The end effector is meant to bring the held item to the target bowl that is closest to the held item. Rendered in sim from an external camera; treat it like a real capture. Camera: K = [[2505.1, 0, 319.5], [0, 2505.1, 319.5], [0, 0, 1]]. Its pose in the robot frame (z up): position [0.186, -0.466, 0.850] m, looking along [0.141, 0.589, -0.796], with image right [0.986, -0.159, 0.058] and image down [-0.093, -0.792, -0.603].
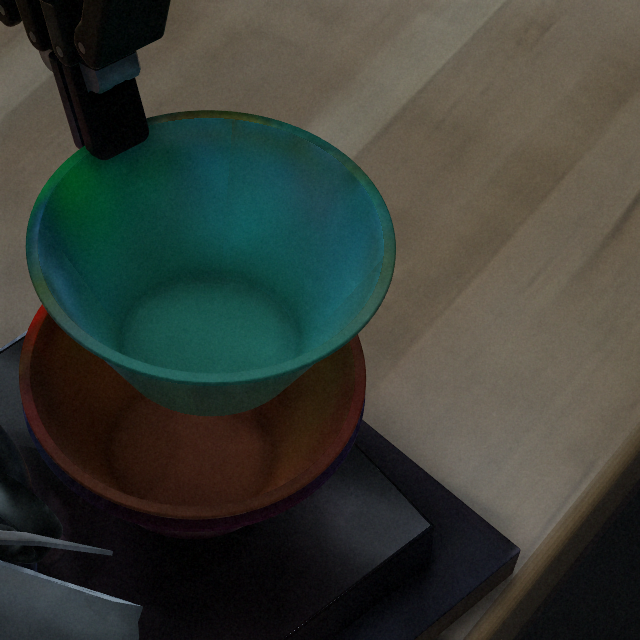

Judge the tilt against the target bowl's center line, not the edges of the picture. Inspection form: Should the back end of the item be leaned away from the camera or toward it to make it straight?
The back end should be leaned 3° toward the camera.
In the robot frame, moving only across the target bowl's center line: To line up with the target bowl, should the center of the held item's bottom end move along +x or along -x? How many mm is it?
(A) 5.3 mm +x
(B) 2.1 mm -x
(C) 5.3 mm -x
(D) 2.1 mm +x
C
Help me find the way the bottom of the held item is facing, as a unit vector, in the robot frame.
[0.00, -0.06, -1.00]
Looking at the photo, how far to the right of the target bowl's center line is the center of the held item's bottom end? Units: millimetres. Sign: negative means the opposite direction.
+5.4
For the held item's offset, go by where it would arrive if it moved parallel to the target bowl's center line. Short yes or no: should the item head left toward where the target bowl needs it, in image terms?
Yes
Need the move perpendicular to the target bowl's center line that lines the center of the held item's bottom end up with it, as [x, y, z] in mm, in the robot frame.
[-5.3, 1.2, 0.0]
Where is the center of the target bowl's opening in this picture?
(193, 370)
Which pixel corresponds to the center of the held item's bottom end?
(209, 347)
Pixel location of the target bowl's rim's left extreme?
(31, 364)
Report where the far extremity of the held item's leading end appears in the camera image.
(212, 278)
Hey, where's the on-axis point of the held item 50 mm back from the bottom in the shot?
(211, 249)
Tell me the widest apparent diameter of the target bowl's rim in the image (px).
322 px
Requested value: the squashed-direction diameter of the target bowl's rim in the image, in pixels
258 px
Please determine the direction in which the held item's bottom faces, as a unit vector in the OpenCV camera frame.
[-0.05, 0.65, 0.76]
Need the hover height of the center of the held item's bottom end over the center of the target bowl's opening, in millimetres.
14.2 mm
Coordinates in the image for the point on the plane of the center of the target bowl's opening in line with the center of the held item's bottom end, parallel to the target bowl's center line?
(208, 371)
